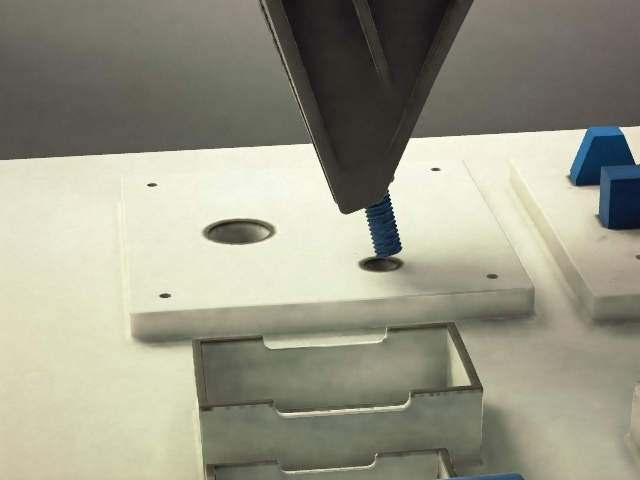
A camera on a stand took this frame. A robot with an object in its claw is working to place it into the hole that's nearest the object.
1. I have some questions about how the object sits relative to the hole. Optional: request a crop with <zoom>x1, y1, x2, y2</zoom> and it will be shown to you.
<zoom>340, 190, 440, 290</zoom>
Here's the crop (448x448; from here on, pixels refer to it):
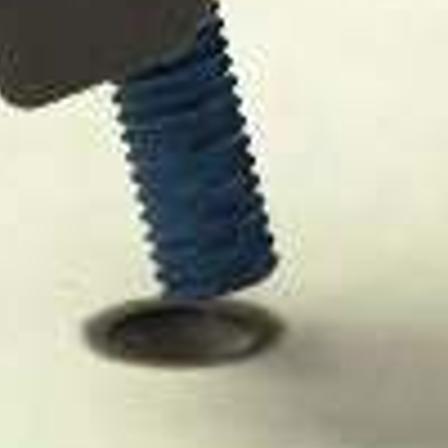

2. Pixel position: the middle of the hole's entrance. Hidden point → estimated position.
[181, 332]

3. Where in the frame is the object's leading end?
[220, 283]

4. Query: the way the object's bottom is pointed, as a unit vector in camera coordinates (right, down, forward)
[0.22, 0.95, 0.20]

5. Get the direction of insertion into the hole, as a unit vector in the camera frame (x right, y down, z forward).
[0.02, 0.93, 0.36]

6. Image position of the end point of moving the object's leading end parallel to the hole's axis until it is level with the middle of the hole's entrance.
[220, 333]

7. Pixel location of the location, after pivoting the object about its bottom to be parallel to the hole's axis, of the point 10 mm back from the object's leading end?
[219, 134]

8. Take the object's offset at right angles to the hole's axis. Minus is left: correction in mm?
-2.5 mm

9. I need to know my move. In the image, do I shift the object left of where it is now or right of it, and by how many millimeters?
Left of it, 2.5 mm

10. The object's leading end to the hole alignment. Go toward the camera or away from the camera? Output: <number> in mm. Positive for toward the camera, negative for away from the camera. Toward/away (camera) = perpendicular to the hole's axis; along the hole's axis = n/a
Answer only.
-0.2

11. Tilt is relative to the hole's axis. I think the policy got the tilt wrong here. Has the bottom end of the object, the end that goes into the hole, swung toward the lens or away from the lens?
toward

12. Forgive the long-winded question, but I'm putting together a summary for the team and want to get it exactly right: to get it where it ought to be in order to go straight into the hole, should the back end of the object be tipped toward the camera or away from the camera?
Toward

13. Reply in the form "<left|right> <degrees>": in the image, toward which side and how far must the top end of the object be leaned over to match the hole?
right 12

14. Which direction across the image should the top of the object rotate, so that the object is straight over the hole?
Right
